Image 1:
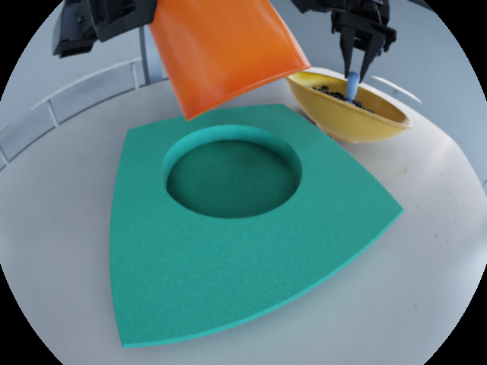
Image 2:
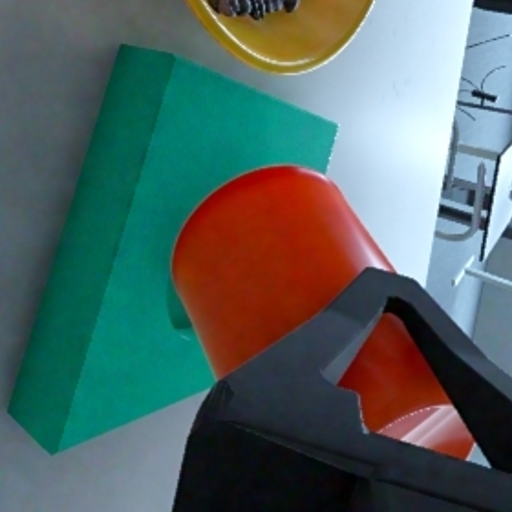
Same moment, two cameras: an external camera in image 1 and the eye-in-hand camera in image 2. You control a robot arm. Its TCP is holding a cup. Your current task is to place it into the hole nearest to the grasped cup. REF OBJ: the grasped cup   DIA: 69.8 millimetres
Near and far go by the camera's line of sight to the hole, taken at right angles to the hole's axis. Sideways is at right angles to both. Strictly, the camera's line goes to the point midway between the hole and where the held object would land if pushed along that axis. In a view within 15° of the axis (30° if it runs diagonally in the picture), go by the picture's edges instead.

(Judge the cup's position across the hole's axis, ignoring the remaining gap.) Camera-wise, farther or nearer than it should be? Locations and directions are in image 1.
Farther
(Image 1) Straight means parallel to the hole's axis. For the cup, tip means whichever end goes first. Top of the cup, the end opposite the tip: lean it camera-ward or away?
Camera-ward
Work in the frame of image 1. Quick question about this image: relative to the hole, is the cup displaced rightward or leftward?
It's displaced rightward.
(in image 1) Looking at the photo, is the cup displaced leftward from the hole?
No
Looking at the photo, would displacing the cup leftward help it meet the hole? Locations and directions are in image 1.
Yes
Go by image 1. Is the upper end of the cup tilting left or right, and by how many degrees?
Left, 27 degrees
